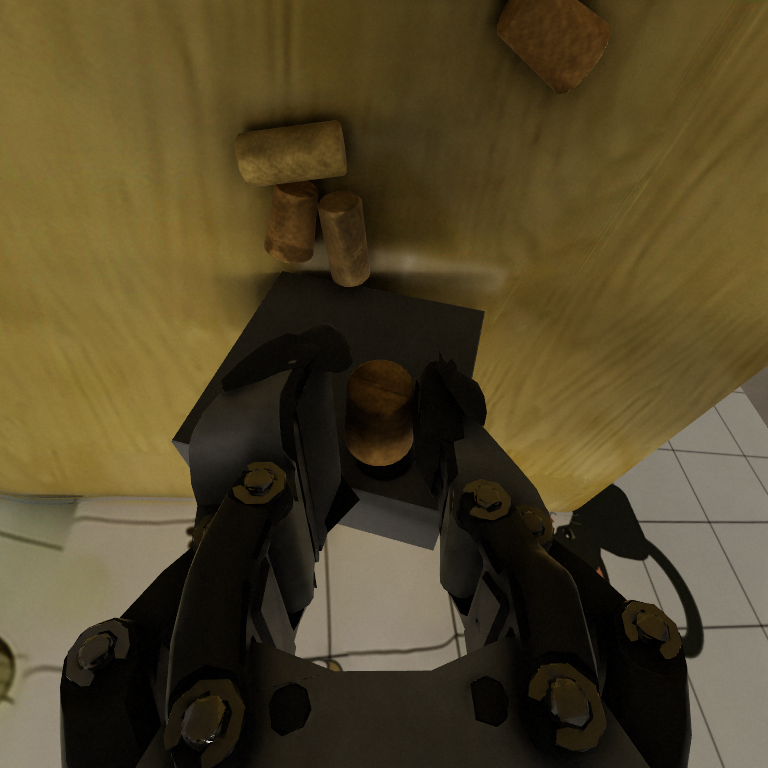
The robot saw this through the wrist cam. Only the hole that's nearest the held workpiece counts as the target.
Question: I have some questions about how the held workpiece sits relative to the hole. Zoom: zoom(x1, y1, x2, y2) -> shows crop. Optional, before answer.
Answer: zoom(230, 310, 500, 580)
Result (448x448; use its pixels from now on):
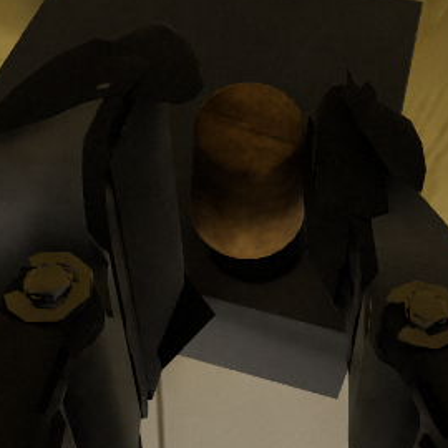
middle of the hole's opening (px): [255, 234]
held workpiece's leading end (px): [247, 205]
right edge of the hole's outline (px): [308, 236]
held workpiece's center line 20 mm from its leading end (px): [248, 156]
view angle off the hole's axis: 29 deg
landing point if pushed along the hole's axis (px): [245, 258]

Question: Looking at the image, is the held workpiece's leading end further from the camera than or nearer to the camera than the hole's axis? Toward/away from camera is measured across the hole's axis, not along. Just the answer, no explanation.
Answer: nearer

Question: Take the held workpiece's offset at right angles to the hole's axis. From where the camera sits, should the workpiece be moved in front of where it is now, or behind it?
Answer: behind

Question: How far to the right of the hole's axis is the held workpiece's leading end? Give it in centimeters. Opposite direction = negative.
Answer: -0.20

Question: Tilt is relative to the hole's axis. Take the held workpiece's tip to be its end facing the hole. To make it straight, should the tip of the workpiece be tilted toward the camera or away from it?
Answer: The tip should be tilted 6° toward the camera.
